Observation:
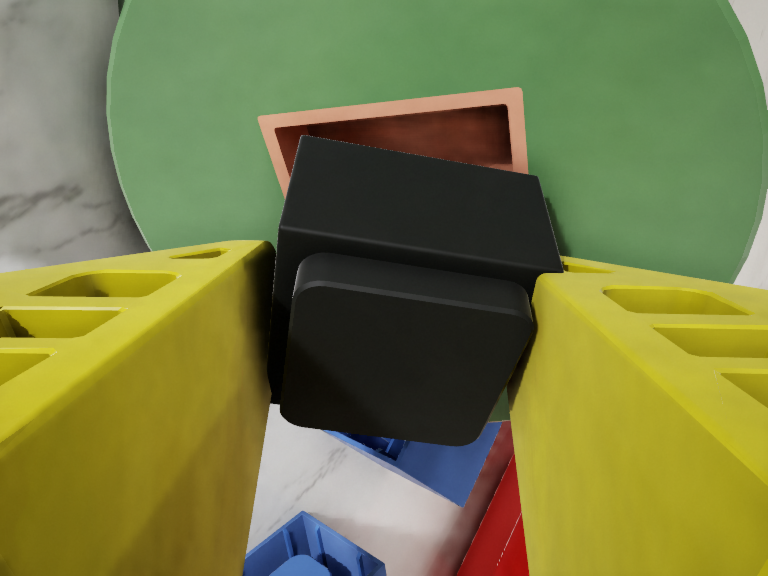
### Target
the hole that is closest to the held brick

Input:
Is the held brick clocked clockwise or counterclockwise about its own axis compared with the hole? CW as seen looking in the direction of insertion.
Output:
clockwise

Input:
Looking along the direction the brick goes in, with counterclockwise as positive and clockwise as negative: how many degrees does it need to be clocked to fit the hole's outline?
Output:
22.6°

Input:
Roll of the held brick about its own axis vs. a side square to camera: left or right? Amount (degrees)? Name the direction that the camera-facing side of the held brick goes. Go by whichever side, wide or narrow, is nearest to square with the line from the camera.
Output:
10.5 degrees right

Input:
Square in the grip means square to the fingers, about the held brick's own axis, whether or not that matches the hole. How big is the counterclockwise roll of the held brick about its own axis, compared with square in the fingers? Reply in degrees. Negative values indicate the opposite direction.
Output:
-10.9

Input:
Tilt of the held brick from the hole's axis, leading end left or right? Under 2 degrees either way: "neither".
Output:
left

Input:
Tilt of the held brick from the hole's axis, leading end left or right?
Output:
left

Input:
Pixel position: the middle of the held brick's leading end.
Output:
(398, 247)

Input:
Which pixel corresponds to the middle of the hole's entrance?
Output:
(405, 219)

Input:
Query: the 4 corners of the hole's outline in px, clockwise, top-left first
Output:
(273, 127), (507, 103), (524, 301), (331, 303)

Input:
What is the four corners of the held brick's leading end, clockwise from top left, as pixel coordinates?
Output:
(300, 133), (539, 175), (473, 334), (282, 306)

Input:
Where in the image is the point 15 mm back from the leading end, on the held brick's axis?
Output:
(397, 322)

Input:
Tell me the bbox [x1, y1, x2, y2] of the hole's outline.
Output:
[273, 103, 524, 303]

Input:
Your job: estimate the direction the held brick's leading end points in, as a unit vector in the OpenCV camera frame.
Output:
[0.03, -0.68, 0.73]

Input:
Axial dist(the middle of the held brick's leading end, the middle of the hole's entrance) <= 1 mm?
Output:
no

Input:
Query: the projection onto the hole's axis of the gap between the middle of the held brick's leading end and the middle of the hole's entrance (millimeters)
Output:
7.4

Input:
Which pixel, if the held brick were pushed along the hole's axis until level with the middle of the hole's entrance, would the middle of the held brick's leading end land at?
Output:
(408, 219)
